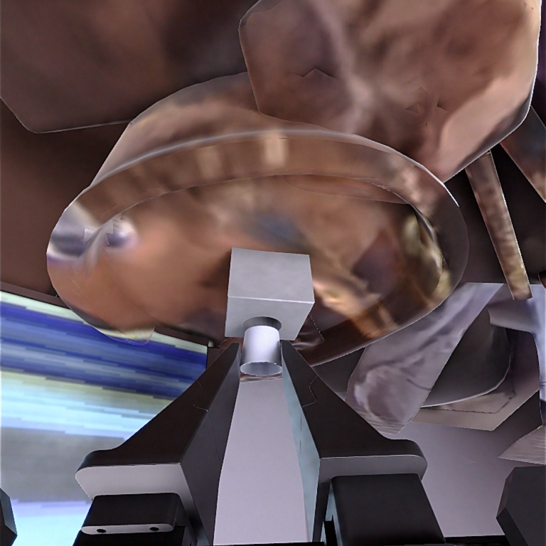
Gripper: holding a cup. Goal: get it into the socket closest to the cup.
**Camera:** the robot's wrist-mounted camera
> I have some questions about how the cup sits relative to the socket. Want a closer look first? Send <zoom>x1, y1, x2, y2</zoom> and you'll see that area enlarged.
<zoom>210, 290, 310, 390</zoom>
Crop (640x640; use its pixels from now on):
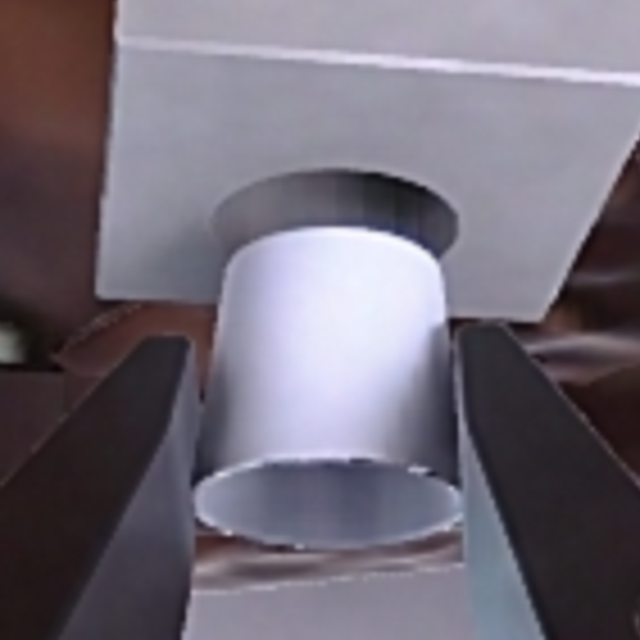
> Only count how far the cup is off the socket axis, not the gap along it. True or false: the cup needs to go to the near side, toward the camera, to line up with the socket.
False
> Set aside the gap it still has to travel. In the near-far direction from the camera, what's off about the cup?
It's too near the camera.
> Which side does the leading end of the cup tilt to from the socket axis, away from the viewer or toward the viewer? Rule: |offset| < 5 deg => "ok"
ok
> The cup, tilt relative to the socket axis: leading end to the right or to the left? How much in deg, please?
Right, 0.8 deg
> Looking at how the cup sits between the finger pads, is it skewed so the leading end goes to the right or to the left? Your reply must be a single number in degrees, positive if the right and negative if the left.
1.5
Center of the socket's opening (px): (334, 229)
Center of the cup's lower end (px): (333, 272)
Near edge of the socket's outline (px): (335, 168)
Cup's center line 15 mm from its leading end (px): (330, 449)
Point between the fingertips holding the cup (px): (348, 360)
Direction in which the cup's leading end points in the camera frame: [0.00, -0.81, 0.59]
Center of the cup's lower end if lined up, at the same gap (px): (334, 294)
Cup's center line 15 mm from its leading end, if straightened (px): (332, 448)
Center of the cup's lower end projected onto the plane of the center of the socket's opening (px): (334, 207)
